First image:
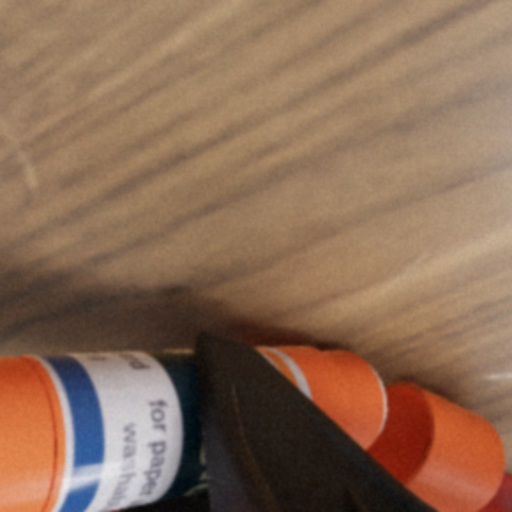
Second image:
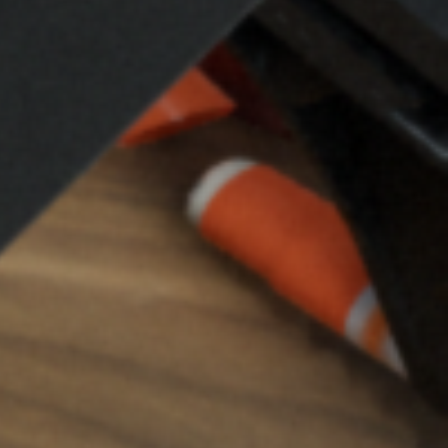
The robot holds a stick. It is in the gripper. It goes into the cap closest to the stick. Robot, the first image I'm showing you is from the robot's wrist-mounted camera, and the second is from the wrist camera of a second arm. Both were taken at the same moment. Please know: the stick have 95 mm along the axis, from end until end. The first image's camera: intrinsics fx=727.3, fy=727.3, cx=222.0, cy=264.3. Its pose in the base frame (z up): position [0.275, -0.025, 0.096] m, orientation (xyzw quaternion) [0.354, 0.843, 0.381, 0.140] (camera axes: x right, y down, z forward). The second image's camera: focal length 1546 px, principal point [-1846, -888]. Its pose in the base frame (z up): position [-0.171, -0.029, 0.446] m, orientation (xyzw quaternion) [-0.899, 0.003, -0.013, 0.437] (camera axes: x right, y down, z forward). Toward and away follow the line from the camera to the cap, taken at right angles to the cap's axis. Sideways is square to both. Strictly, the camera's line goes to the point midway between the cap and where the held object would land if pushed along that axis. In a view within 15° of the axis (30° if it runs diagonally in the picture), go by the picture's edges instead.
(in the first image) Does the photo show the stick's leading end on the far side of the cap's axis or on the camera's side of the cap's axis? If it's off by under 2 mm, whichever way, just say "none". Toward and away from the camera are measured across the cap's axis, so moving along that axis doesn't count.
Far side

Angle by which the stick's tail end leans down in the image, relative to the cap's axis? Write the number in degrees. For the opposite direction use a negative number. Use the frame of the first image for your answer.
+19

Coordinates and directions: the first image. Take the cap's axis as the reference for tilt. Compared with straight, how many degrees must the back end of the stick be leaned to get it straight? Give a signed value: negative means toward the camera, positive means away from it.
+13°

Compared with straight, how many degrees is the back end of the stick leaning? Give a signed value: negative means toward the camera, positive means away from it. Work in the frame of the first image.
-13°

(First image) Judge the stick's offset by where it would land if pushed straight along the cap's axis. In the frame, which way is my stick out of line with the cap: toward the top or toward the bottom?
top

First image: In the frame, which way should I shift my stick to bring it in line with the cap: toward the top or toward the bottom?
bottom
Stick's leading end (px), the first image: [351, 401]
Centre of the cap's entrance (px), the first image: [390, 435]
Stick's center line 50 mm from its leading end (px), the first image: [178, 421]
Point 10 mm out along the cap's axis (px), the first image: [360, 422]
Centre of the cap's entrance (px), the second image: [175, 126]
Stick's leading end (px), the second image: [216, 189]
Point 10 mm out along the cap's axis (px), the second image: [222, 171]
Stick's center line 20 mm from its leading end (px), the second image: [339, 267]
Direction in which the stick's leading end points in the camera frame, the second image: [-0.20, -0.26, 0.94]
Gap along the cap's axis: 12.4 mm
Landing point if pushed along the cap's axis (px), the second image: [158, 133]
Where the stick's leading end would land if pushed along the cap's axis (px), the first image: [389, 416]

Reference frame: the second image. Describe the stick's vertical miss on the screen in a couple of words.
Too far down
